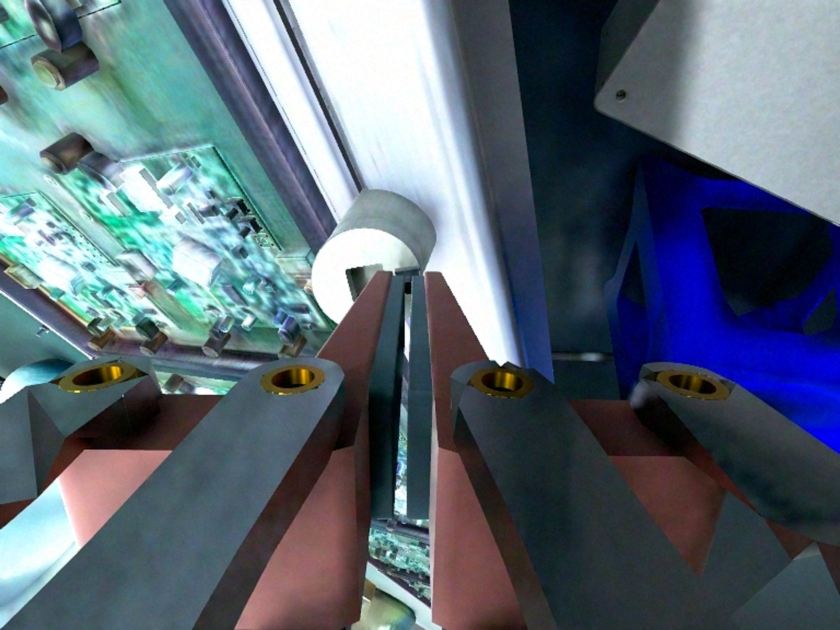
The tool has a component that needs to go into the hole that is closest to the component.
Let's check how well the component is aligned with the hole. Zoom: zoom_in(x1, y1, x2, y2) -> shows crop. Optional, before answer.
zoom_in(310, 180, 530, 400)
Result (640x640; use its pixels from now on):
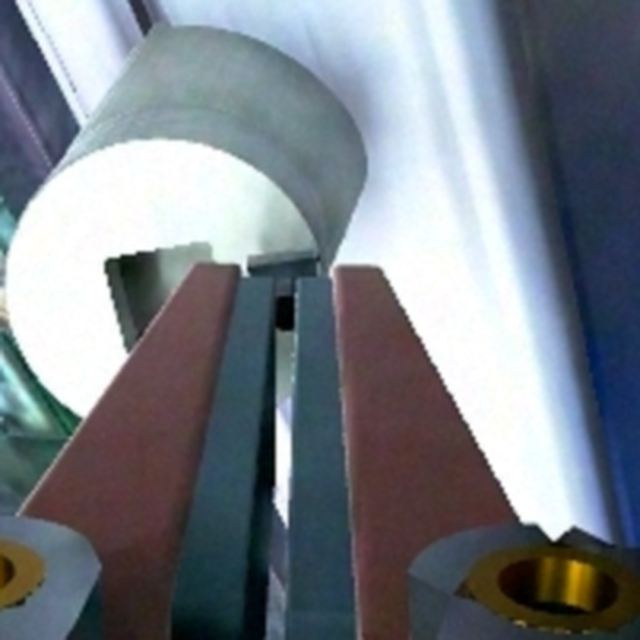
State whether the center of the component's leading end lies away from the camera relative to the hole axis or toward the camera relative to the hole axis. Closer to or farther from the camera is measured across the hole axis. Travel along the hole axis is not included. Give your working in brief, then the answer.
Leading end at (288, 277), hole at (167, 299)
Gap along the axis ≈ 1.1 mm
Pushed straight in, it lands at (288, 274)
Its miss has a component of 48.2 px toward the camera
Scale that way ≈ 10.25 px/mm
Offset = 48.2 / 10.25 = 4.7 mm
So: toward
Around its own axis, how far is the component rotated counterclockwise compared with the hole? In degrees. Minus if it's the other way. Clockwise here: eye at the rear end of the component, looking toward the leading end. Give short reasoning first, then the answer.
Across its leading end, its midline runs from (253, 283) to (323, 272)
Matched to the hole, that would run from (253, 284) to (323, 271)
So it's rolled about 1° clockwise
So: -1
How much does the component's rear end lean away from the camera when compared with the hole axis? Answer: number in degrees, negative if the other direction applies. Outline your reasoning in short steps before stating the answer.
Leading end at (288, 277)
10 mm back along its center line: (286, 311)
If it were straight, that would be at (286, 315)
The difference has a component of 3.9 px toward the camera
At about 11.23 px/mm, that's 3.9 / 11.23 = 0.3 mm
Its rear end leans asin(0.3 / 10) = 2° that way, so its leading end points away from the camera
So: -2
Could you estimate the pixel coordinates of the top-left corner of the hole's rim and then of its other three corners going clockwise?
(101, 259), (209, 240), (231, 338), (126, 356)
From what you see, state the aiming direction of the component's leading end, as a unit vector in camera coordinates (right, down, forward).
[-0.01, -0.36, 0.93]
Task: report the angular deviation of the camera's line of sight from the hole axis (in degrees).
20°
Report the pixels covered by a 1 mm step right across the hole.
10.8
